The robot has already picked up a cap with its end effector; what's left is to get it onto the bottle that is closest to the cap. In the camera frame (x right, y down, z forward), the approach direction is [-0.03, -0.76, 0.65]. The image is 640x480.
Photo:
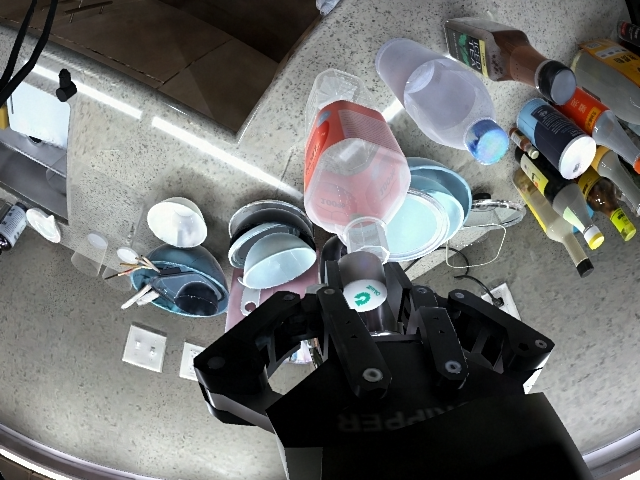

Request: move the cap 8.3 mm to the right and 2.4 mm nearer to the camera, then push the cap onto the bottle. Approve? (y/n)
No. Swing the cap's tail end 14 deg further from the camera, pivoting on its leading end. Then make that move, and guide it straight on.
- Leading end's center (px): (358, 270)
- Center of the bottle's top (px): (369, 258)
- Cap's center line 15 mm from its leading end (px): (361, 286)
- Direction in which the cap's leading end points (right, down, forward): [0.00, -0.59, 0.81]
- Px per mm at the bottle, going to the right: 1.5
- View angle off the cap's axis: 43 deg
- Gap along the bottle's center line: 6.6 mm
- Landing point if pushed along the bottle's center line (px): (357, 262)
